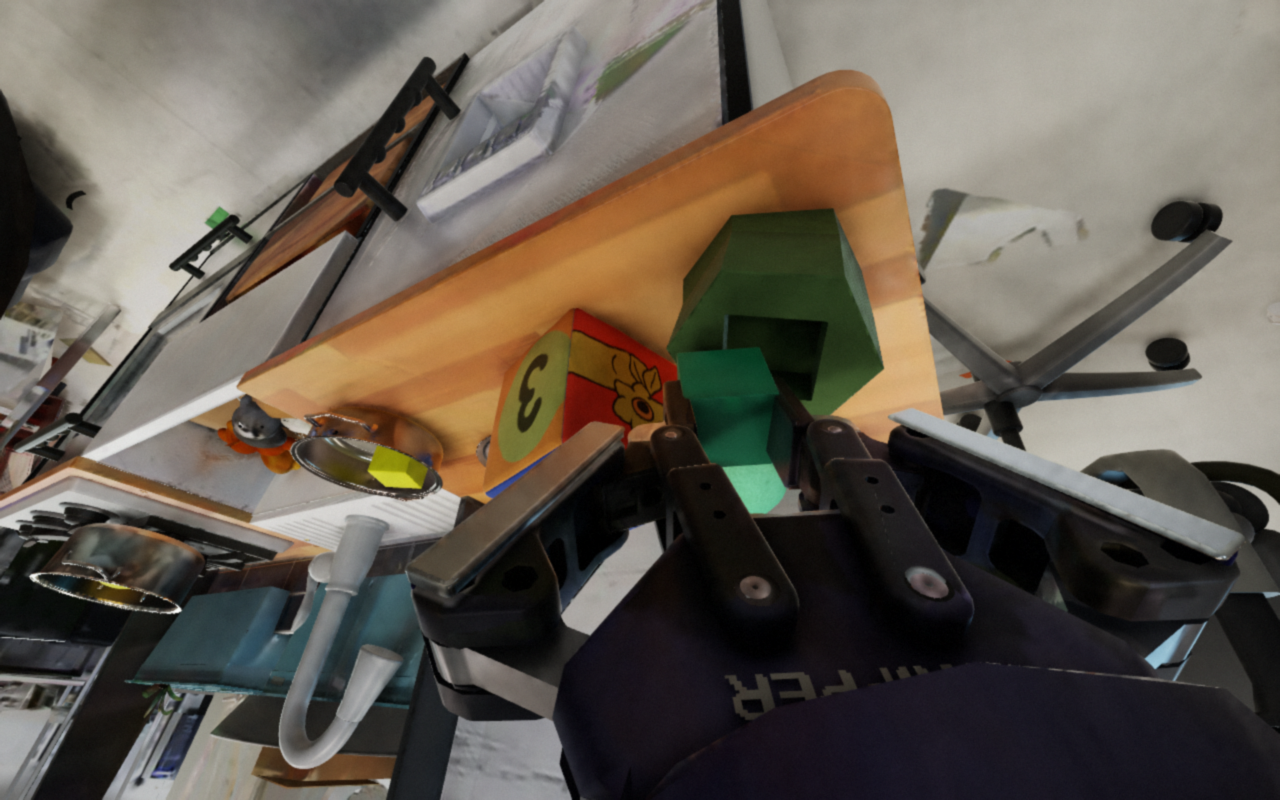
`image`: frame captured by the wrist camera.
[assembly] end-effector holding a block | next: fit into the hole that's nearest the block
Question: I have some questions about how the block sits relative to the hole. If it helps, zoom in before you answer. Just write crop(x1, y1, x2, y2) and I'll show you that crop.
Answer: crop(560, 210, 860, 510)
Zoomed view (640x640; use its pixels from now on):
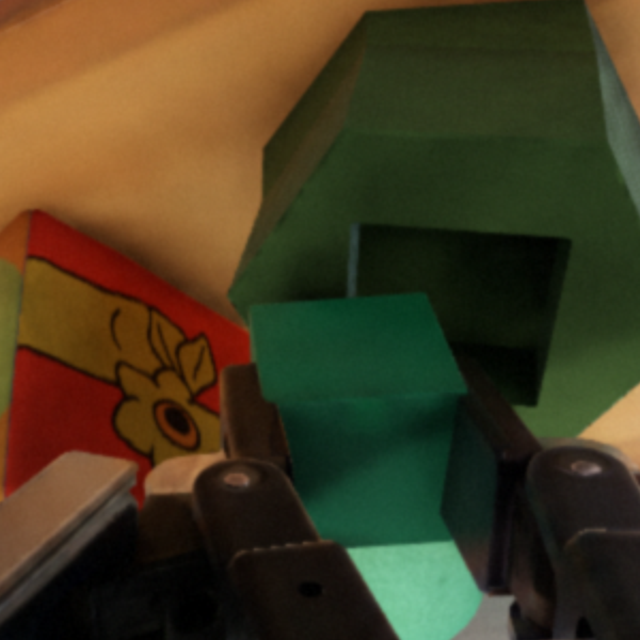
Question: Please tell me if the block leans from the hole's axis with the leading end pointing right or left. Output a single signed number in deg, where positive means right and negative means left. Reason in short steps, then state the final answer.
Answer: Leading end at x=335, y=371
20 mm back along its center line: x=353, y=441
If it were straight, that would be at x=318, y=447
The difference has a component of 33.7 px right
At about 6.4 px/mm, that's 33.7 / 6.4 = 5.3 mm
Its rear end leans asin(5.3 / 20) = 15° that way, so its leading end points left
=> -15
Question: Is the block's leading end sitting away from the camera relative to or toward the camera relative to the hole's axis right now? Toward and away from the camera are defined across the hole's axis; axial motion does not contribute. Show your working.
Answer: Leading end at x=335, y=371, hole at x=447, y=318
Gap along the axis ≈ 9.0 mm
Pushed straight in, it lands at x=341, y=340
Its miss has a component of 36.3 px away from the camera
Scale that way ≈ 4.67 px/mm
Offset = 36.3 / 4.67 = 7.8 mm
=> away
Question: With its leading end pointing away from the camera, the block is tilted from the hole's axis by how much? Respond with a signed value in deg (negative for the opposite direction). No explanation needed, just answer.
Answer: 5
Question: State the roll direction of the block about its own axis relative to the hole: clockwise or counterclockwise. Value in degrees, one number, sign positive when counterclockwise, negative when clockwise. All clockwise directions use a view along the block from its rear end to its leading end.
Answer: 1
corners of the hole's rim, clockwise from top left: x=350, y=222, x=573, y=238, x=537, y=407, x=341, y=386
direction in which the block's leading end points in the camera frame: [-0.02, -0.58, 0.82]
